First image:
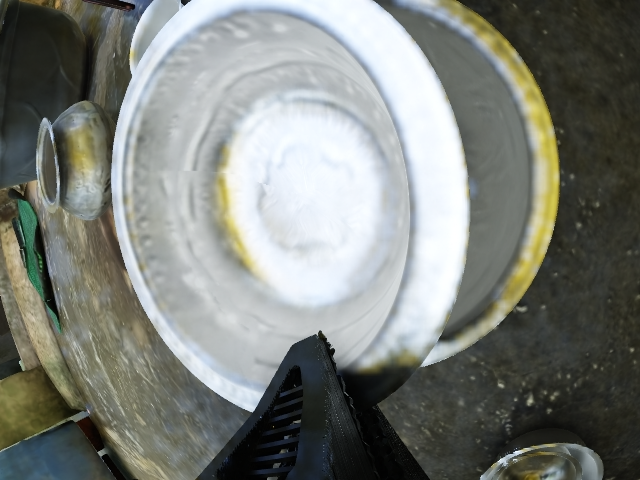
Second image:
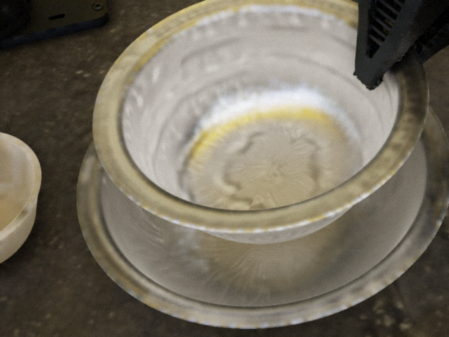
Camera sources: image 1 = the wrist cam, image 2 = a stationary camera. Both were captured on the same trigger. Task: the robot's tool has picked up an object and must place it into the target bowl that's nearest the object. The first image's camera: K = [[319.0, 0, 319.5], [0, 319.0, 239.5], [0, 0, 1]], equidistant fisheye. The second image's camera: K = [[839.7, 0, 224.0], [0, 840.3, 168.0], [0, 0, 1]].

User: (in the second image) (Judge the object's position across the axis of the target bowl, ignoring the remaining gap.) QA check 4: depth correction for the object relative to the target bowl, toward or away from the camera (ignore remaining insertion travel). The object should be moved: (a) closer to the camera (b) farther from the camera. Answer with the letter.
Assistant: b
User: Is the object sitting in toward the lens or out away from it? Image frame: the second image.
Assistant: in
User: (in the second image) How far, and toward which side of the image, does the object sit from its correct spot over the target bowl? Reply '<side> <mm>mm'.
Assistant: right 5.9mm
